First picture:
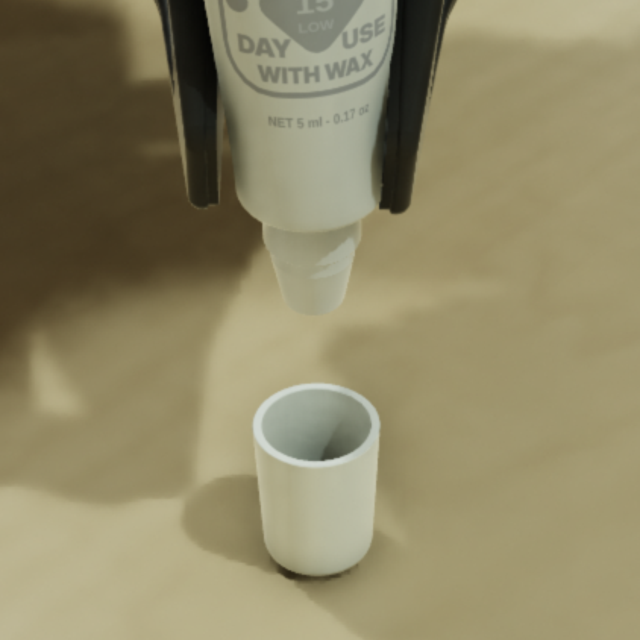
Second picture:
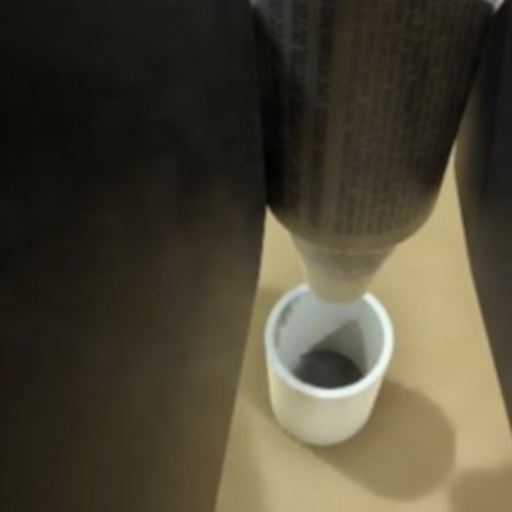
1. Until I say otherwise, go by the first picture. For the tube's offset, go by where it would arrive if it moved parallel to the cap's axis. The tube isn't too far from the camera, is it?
Yes, it is.

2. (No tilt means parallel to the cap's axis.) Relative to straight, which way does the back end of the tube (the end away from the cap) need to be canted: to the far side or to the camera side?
Far side
